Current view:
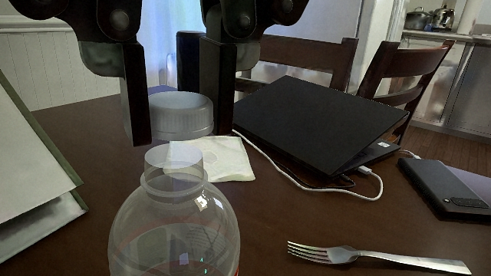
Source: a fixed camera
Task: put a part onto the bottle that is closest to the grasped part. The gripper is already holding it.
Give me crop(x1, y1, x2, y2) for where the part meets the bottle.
crop(120, 70, 250, 200)
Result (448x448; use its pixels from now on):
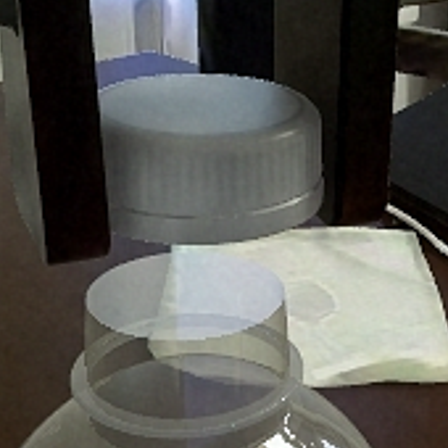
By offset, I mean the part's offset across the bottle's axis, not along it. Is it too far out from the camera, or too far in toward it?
Too far in toward the camera, 1.7 mm.
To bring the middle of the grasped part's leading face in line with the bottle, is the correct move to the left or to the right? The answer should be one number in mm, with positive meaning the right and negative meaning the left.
-2.1
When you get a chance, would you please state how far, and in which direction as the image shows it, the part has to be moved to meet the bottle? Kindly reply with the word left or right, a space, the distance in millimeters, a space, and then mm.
left 2.1 mm
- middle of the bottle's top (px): (187, 292)
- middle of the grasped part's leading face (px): (202, 197)
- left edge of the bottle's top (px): (84, 296)
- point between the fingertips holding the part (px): (202, 216)
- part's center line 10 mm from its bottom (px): (200, 117)
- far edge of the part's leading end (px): (200, 156)
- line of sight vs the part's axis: 68 degrees
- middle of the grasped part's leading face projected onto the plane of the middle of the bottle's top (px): (204, 297)
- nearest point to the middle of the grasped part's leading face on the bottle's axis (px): (184, 192)
